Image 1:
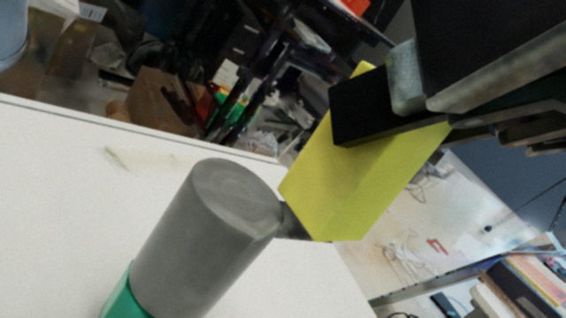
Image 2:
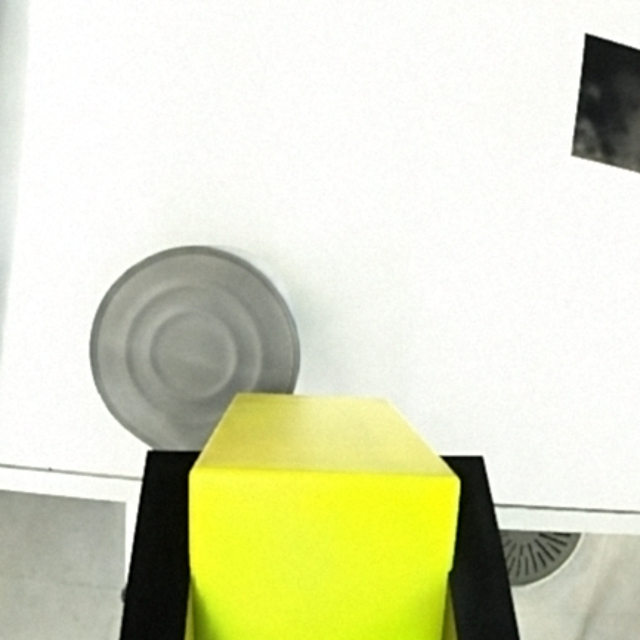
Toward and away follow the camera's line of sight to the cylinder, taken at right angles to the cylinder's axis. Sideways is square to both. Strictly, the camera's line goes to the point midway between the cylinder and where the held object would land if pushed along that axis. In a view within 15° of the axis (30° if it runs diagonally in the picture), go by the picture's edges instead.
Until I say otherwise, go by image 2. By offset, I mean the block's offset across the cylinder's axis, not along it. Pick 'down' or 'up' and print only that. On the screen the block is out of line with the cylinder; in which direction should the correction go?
up
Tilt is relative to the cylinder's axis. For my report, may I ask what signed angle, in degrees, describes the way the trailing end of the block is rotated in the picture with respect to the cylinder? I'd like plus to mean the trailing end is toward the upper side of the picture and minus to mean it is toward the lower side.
+5°
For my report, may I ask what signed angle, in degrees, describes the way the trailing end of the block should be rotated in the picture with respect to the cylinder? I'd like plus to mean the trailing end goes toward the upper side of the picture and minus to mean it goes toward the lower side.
-5°
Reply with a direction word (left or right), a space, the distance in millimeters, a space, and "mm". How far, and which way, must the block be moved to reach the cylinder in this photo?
left 23.5 mm
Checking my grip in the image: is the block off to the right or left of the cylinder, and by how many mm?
Right, 23.5 mm
